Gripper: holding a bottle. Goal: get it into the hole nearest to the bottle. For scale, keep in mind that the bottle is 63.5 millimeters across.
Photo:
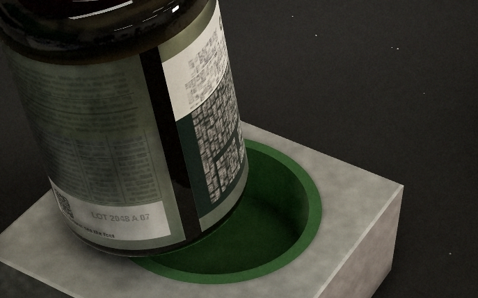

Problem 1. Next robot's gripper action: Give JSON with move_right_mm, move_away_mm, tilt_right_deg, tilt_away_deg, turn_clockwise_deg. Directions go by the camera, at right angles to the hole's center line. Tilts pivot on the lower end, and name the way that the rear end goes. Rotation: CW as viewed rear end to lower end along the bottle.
{"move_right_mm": 18.7, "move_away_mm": -1.2, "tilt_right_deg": 9, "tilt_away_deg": 3, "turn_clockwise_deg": 0}

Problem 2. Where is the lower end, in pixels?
(155, 190)

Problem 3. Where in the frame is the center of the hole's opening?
(212, 204)

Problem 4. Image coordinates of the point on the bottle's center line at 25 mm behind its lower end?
(141, 135)

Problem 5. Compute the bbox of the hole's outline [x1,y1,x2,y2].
[114, 142, 309, 274]

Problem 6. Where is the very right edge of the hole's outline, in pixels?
(308, 203)

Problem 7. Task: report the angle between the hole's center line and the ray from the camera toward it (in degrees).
47

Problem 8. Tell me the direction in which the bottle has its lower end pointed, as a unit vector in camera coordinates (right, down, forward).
[0.12, 0.71, 0.69]

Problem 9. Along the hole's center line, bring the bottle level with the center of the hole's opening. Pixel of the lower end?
(156, 202)
